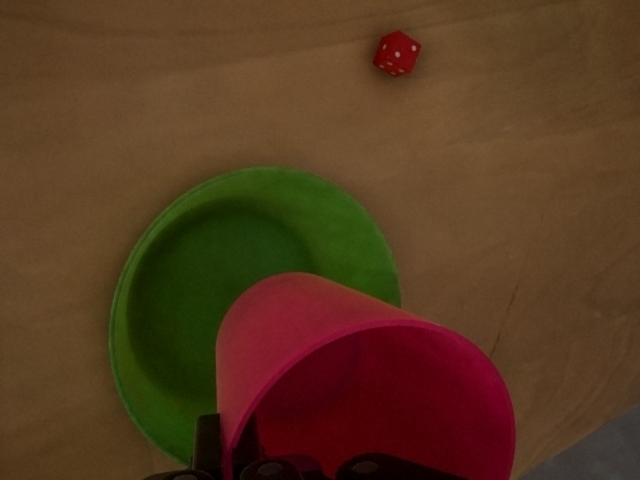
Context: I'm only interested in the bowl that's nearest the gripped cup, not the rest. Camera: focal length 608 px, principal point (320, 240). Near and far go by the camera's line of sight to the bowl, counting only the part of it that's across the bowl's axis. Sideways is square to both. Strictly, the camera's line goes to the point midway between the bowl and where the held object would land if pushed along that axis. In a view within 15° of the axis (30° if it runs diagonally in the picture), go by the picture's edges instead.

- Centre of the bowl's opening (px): (272, 324)
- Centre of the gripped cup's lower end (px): (290, 344)
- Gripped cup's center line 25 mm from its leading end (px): (310, 371)
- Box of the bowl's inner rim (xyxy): [115, 171, 398, 474]
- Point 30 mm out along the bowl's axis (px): (305, 341)
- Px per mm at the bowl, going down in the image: 2.6
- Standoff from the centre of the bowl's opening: 9 mm
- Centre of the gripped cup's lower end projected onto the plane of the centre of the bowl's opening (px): (281, 339)
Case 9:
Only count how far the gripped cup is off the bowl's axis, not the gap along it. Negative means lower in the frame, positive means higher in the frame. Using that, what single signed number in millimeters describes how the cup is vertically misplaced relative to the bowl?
-3 mm
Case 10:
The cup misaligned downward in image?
Yes
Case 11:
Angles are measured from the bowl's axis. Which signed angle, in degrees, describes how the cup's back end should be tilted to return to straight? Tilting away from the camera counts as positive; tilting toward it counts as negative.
+4.2°
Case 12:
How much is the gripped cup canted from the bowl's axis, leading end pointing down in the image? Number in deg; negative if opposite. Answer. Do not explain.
-10.4
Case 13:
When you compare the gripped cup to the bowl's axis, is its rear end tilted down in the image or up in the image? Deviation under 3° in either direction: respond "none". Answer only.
Down
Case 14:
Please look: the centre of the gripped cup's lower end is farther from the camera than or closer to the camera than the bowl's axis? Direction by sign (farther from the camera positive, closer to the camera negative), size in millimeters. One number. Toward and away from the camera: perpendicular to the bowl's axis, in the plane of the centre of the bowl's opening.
7
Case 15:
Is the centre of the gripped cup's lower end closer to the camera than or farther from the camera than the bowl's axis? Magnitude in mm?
7 mm farther
